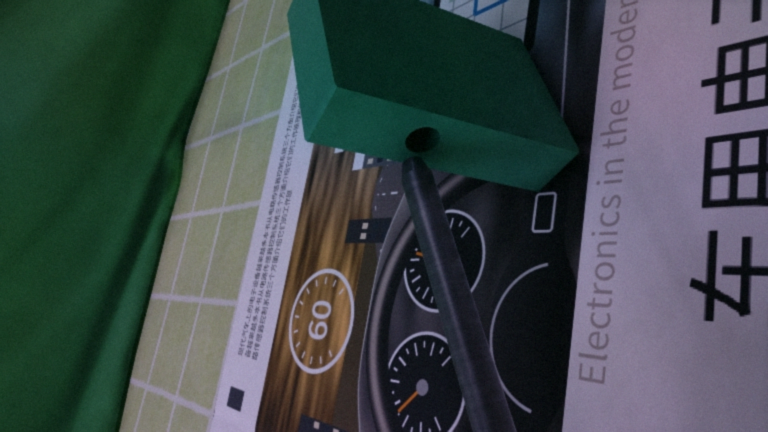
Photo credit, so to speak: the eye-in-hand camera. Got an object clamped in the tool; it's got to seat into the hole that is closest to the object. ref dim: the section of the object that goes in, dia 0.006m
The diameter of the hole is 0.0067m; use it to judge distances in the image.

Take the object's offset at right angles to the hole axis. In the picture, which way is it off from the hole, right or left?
left

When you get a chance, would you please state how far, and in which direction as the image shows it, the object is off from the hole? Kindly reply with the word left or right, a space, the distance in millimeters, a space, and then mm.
left 3.0 mm

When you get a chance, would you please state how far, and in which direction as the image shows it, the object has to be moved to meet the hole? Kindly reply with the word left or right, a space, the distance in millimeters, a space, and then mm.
right 3.0 mm

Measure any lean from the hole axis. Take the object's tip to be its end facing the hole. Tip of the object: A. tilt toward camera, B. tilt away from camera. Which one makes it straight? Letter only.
B

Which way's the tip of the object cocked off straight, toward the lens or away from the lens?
Toward

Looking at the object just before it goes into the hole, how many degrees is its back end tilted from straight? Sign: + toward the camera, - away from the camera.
-5°

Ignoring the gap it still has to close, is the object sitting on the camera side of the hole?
No

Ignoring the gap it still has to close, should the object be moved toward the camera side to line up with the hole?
Yes

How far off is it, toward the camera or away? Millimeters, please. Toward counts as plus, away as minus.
-2.5 mm
